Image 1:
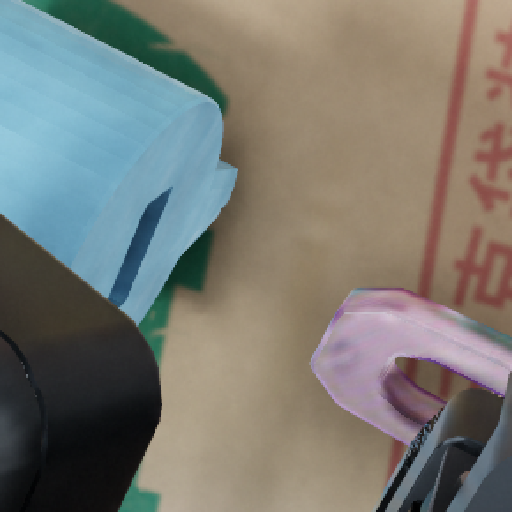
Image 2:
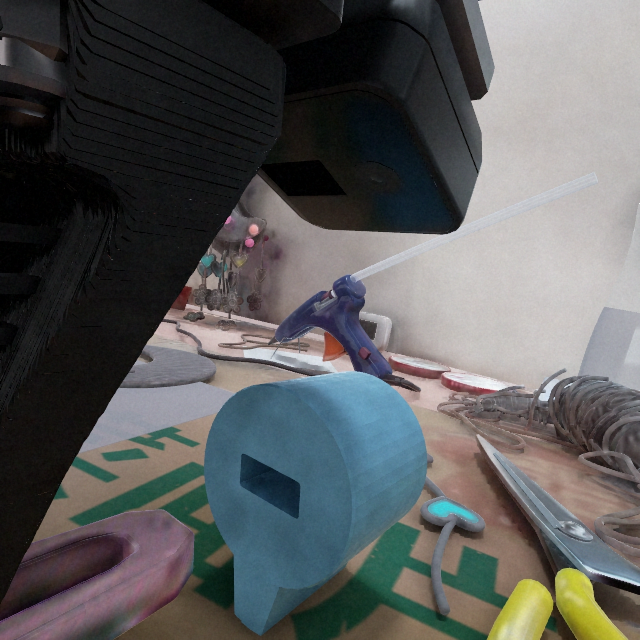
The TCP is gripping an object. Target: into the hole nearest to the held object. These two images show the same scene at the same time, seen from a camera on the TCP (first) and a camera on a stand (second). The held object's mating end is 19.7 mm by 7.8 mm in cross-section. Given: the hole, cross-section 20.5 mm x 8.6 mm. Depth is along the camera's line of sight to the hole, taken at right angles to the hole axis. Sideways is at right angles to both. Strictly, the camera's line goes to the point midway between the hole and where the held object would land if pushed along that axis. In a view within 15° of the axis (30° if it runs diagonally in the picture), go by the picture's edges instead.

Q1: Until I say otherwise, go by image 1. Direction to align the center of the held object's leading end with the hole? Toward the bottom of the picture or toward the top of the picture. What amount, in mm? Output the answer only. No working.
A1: Down, 3.3 mm
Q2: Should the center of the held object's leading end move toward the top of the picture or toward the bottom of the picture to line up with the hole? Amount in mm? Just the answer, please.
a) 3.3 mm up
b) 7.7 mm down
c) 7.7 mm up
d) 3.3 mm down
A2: d
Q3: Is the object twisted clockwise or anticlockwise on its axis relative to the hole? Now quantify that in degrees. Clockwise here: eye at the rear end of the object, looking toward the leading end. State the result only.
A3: Anticlockwise, 1°
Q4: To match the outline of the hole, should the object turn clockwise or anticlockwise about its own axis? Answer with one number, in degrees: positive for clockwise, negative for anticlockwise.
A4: 1
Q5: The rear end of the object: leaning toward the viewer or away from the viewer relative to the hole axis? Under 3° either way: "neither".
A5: neither
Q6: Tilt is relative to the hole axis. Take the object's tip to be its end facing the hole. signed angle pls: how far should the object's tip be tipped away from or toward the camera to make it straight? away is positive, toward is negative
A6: +2°
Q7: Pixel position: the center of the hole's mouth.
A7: (135, 255)
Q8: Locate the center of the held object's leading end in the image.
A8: (330, 325)
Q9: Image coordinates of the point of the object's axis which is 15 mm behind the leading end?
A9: (425, 375)
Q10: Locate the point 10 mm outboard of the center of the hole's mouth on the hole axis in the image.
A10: (202, 288)
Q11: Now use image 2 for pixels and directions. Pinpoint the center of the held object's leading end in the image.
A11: (179, 538)
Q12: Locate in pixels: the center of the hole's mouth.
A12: (268, 484)
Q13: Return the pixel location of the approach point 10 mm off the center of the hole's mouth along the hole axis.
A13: (238, 497)
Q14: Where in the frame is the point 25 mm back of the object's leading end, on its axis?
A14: (28, 607)
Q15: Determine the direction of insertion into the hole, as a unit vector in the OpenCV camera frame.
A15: [0.58, 0.01, 0.81]
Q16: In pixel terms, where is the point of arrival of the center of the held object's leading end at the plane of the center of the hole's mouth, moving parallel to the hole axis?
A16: (277, 493)
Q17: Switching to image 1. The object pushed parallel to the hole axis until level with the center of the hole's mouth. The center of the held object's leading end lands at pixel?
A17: (146, 234)
